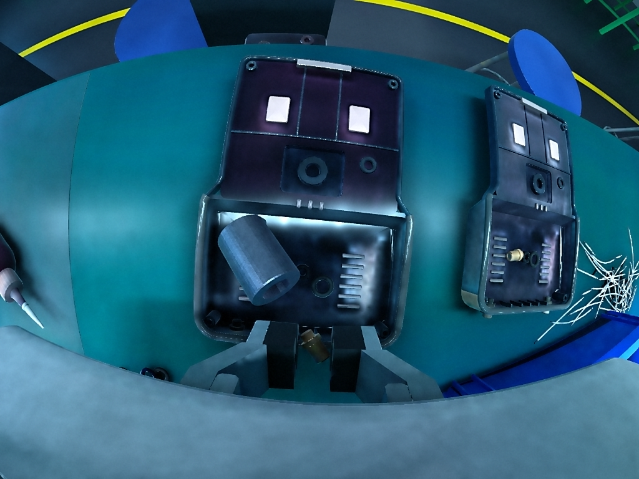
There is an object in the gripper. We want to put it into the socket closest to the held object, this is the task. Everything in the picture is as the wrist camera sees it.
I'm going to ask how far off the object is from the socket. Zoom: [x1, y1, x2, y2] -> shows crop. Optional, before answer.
[230, 260, 360, 390]
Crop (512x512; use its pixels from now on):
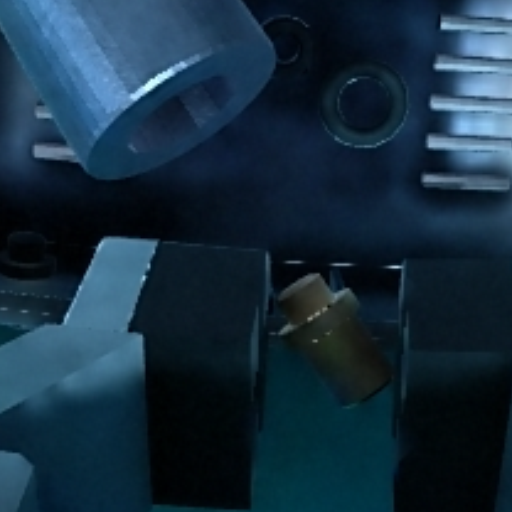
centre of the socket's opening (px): [183, 114]
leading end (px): [294, 284]
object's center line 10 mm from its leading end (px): [356, 374]
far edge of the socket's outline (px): [194, 131]
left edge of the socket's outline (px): [130, 150]
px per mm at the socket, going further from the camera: 3.3
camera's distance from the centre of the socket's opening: 10.9 cm
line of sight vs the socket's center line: 71°
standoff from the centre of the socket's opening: 2.0 cm
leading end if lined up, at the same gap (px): [299, 284]
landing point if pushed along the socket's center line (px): [177, 112]

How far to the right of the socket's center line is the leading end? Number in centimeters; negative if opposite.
0.0

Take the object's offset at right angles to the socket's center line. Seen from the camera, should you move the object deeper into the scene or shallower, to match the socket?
Deeper

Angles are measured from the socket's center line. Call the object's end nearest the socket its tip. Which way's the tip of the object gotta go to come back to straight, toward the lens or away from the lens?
Away
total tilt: 14°
